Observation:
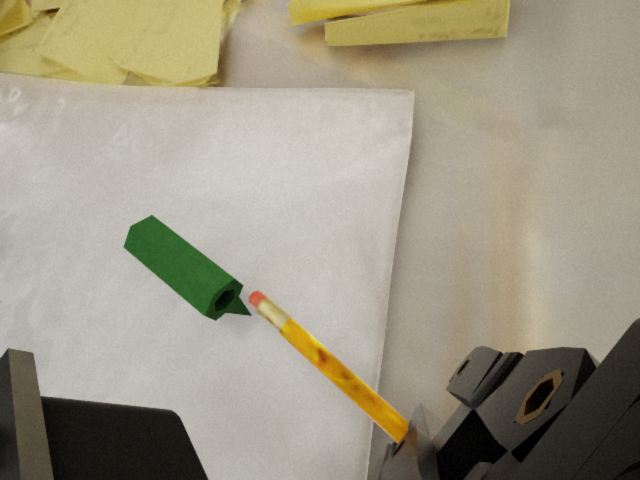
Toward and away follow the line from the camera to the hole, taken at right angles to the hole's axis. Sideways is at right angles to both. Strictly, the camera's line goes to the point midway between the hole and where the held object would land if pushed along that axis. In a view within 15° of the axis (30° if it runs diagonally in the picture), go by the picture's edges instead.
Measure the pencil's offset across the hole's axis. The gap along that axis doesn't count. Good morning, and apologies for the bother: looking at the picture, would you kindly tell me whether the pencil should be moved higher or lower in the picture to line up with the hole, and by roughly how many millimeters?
Lower, by 8.5 mm
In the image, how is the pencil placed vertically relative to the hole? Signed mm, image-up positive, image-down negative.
+8.5 mm
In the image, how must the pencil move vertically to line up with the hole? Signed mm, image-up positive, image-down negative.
-8.5 mm
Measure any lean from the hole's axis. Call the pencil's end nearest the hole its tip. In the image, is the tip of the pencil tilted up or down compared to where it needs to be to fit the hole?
up
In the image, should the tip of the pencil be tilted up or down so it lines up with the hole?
down
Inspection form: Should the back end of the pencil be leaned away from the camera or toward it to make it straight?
The back end should be leaned 3° toward the camera.
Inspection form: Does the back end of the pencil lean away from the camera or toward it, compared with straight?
The back end leans 3° away from the camera.
